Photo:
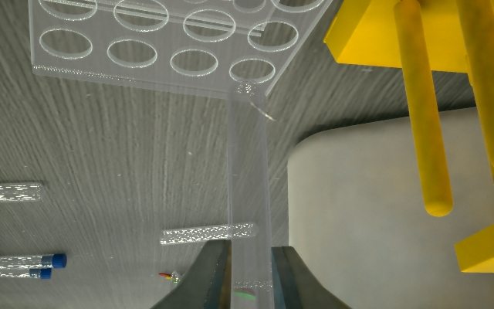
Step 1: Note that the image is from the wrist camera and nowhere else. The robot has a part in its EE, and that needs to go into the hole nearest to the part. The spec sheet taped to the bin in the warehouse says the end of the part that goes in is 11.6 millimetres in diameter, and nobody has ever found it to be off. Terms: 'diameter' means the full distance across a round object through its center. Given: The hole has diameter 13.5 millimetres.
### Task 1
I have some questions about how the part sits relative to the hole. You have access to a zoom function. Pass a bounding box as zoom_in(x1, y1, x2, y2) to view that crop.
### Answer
zoom_in(140, 40, 310, 210)
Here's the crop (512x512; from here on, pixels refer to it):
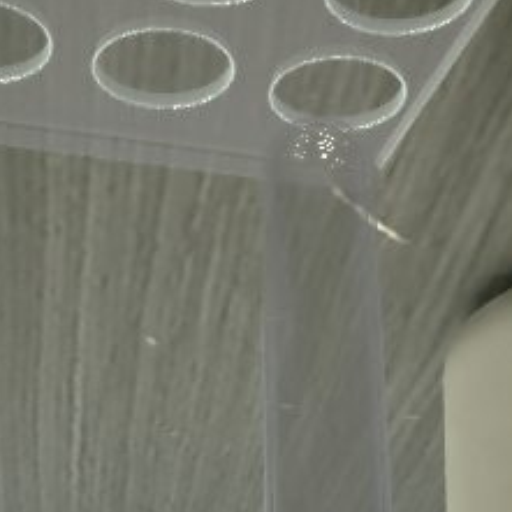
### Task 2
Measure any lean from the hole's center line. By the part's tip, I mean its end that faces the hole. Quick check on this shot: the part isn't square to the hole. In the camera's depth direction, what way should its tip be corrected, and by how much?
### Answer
Toward the camera, 3°
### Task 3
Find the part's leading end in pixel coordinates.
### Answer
(316, 125)
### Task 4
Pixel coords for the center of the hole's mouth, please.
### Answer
(338, 96)
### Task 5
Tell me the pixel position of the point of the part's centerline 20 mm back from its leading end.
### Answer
(321, 295)
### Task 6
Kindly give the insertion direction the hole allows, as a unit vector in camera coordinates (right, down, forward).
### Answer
[-0.03, -0.91, 0.41]
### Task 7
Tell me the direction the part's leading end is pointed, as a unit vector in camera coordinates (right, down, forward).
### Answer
[-0.03, -0.89, 0.45]
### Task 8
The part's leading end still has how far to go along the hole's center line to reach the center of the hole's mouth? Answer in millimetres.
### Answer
3.4 mm
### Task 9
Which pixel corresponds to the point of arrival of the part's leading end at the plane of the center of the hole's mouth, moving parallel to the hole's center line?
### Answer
(315, 97)
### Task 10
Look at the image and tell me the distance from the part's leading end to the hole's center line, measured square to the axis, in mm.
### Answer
2.3
